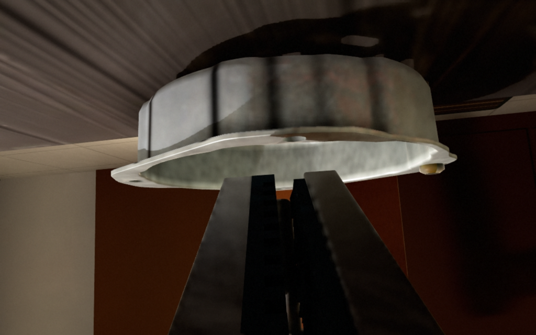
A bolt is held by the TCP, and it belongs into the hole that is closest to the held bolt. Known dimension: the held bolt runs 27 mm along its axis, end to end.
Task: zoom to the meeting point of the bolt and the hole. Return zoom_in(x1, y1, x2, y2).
zoom_in(120, 25, 430, 335)
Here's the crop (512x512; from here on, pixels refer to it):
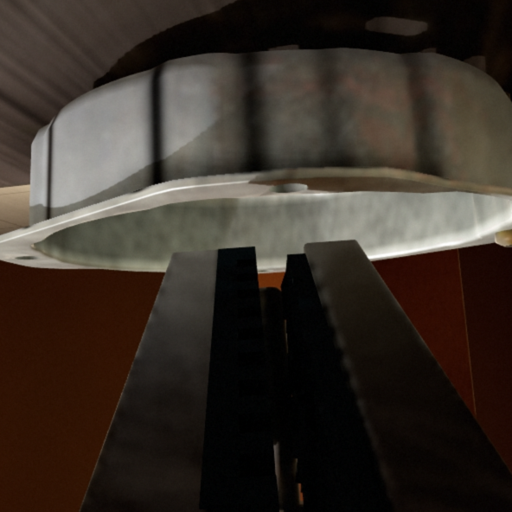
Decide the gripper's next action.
Swing the bolt's rear end 5.1° further from the camera, pivoting on its leading end. Move the bolt 4 mm to the right and 3 mm nearer to the camera. Then guide it straight in.
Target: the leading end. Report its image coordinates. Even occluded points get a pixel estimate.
(265, 289)
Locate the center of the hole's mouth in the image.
(288, 188)
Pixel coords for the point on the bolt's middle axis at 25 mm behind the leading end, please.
(282, 507)
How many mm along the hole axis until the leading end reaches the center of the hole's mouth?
12 mm
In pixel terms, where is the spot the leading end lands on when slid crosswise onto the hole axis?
(295, 285)
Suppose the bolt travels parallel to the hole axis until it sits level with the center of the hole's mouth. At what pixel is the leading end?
(260, 196)
